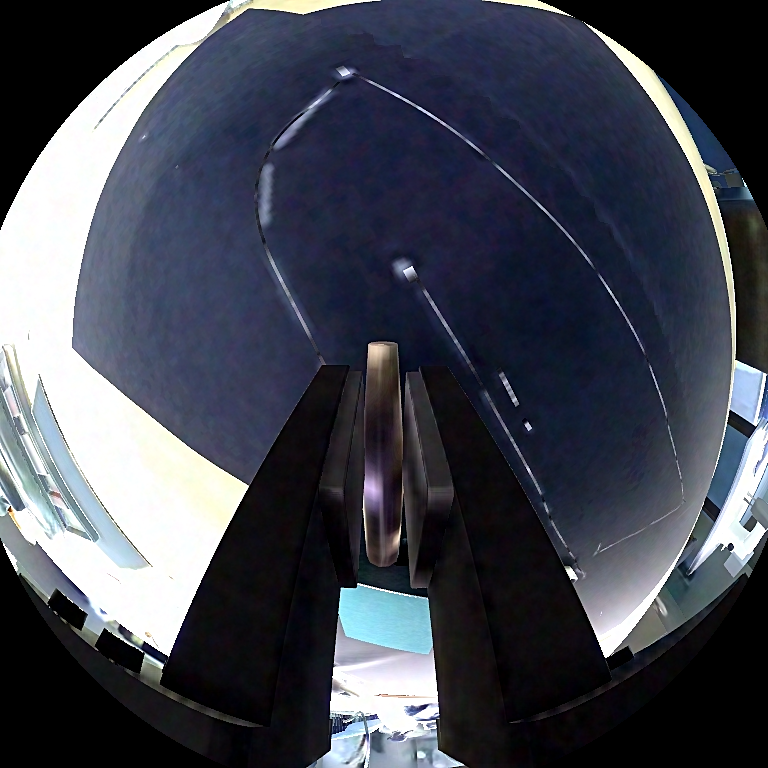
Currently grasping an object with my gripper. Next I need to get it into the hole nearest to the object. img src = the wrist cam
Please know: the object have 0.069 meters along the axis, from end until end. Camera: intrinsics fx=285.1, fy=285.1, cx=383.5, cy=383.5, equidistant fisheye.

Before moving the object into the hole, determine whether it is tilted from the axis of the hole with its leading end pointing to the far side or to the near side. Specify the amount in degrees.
2.0° to the near side

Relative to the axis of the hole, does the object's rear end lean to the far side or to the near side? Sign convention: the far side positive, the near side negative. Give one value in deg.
+2.0

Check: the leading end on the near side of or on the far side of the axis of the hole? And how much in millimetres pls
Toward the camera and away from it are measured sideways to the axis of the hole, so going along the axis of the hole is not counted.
3 mm to the near side

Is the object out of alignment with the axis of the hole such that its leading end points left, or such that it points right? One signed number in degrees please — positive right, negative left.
+0.2

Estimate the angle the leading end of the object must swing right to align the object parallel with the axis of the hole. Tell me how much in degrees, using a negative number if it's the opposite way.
-0.2

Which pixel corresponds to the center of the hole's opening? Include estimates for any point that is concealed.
[402, 551]

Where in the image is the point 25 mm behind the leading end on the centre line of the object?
[382, 501]

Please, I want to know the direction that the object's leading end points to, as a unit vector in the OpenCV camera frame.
[0.00, 0.95, 0.31]

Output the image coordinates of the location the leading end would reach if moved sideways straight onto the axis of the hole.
[402, 549]

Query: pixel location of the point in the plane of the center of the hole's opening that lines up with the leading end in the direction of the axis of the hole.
[382, 556]

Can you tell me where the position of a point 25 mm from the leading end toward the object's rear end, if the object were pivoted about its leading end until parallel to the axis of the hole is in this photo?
[382, 504]
